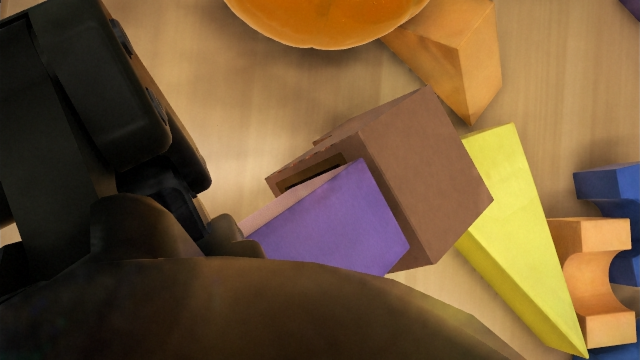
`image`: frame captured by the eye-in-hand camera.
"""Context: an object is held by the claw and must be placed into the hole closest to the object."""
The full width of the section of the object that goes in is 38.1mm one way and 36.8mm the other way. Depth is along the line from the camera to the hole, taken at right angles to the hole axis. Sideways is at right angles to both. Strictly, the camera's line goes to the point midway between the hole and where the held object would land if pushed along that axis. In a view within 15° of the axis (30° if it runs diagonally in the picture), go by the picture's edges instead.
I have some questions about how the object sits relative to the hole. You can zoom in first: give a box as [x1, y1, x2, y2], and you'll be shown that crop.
[250, 10, 560, 320]
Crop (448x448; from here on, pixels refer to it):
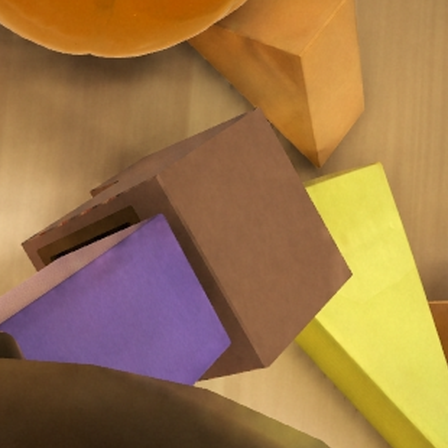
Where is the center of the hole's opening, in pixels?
(119, 296)
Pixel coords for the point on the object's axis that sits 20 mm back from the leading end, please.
(99, 333)
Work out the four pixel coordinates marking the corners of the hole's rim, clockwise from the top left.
(49, 257), (128, 221), (196, 338), (110, 361)
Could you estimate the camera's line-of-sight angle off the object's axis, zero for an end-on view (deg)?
42
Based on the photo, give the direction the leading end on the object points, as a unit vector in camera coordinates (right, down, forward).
[0.55, -0.38, 0.74]
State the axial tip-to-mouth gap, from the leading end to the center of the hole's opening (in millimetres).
14.8
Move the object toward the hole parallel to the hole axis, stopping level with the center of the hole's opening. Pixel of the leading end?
(174, 271)
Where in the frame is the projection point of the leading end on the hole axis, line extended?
(87, 321)
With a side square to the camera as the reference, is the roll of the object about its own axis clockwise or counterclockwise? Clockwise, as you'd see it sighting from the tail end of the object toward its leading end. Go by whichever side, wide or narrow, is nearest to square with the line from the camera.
clockwise
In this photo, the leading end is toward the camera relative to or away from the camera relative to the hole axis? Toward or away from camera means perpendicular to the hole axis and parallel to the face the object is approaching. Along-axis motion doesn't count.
toward
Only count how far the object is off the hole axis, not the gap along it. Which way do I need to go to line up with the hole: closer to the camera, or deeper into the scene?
Deeper into the scene.
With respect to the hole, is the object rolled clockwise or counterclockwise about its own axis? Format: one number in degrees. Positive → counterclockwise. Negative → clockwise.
-1
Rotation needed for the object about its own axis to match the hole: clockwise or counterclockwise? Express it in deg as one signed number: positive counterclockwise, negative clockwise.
1
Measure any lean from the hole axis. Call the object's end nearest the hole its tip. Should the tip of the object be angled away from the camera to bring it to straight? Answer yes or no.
no
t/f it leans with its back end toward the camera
true
